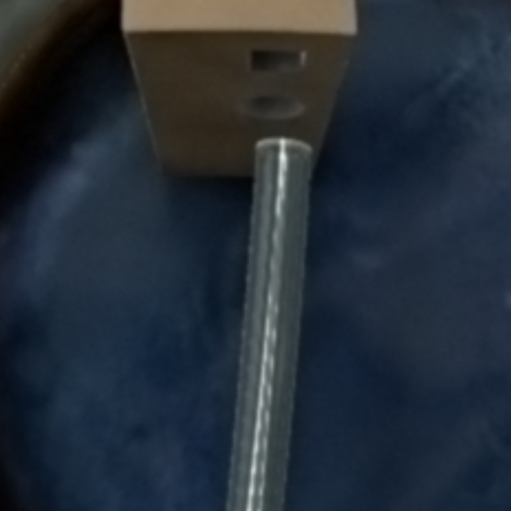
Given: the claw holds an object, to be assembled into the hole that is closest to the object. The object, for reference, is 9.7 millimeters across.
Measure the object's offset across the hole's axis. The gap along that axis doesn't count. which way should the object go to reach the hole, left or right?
left
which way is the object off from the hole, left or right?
right
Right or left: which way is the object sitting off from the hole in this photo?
right
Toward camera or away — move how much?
2.3 mm toward the camera.
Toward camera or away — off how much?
2.3 mm away from the camera.
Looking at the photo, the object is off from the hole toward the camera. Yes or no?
No
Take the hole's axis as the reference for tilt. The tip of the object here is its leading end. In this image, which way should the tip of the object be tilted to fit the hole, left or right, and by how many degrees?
Left, 4 degrees
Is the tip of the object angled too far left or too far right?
Too far right
